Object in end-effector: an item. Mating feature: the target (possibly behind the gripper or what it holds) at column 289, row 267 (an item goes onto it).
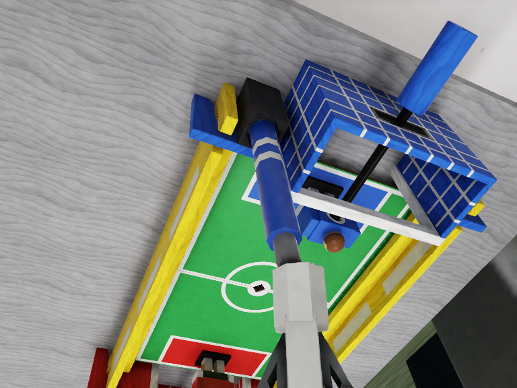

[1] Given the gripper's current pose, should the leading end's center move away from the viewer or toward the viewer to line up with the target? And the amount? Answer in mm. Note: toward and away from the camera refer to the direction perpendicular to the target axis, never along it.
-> 1.5 mm away
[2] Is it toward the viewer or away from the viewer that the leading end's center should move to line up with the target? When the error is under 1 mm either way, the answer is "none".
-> Away
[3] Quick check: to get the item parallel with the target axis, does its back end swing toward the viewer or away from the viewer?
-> Toward
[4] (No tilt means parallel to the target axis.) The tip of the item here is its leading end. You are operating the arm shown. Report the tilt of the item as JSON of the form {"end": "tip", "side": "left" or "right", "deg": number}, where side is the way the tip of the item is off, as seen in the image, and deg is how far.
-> {"end": "tip", "side": "right", "deg": 8}
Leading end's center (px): [298, 271]
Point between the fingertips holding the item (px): [302, 334]
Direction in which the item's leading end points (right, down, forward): [-0.01, -0.85, 0.52]
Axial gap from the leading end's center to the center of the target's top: 3.6 mm
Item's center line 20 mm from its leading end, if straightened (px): [309, 324]
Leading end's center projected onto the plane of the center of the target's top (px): [296, 263]
